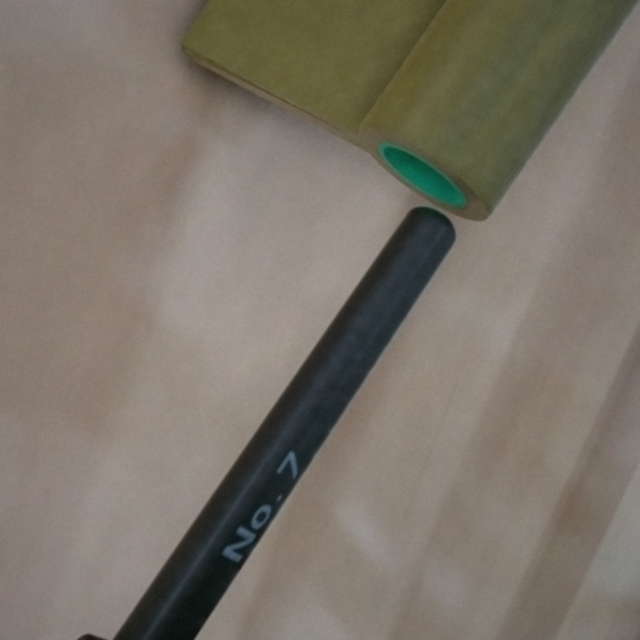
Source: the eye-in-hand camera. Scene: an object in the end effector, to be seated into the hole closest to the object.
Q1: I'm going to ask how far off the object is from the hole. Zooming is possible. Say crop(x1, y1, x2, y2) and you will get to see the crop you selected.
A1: crop(280, 110, 590, 420)
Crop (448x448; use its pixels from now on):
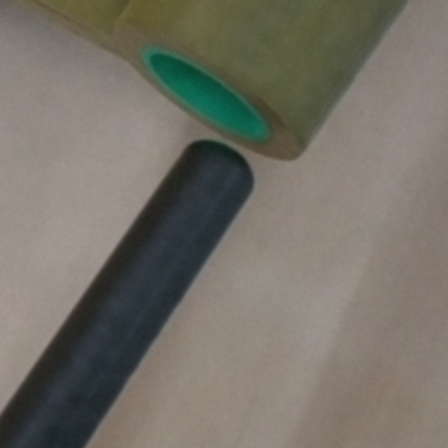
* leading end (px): (231, 151)
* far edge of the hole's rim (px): (197, 109)
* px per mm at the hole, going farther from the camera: 2.9
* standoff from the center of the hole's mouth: 3 mm
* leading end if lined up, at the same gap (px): (184, 124)
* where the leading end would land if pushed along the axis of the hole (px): (251, 121)
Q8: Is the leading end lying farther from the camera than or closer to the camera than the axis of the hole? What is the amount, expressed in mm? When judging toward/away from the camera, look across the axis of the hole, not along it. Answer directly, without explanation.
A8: 2 mm closer
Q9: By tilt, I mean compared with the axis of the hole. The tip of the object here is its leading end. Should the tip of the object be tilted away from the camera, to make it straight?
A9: No
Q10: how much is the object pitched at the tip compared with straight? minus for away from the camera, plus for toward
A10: -8°
